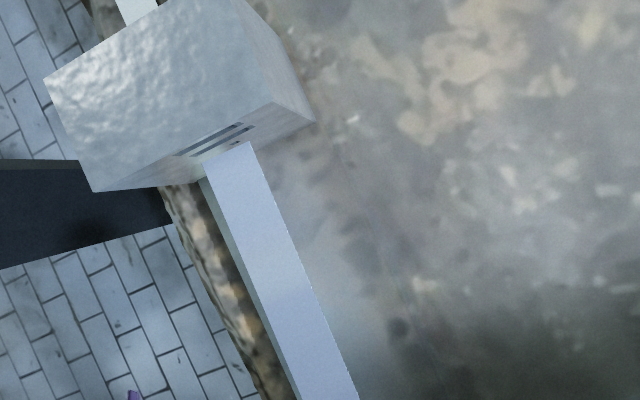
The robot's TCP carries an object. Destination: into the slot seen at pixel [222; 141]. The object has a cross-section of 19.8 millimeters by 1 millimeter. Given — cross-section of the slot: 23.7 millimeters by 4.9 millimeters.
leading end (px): (225, 152)
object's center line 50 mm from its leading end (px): (278, 277)
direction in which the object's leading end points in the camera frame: [-0.39, -0.92, 0.00]
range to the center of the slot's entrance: 15.1 cm
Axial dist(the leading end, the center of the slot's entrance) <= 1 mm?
no
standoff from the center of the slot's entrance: 5.6 mm
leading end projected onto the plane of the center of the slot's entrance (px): (218, 138)
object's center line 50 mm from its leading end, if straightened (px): (280, 277)
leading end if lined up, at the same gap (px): (228, 155)
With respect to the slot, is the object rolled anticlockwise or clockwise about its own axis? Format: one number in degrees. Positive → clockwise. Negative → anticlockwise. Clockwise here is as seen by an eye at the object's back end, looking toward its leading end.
6.2
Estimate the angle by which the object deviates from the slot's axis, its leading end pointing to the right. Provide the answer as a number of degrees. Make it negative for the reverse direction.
0.5
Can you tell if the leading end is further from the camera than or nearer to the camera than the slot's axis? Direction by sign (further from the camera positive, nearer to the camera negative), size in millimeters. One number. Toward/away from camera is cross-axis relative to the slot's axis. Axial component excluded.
-6.8
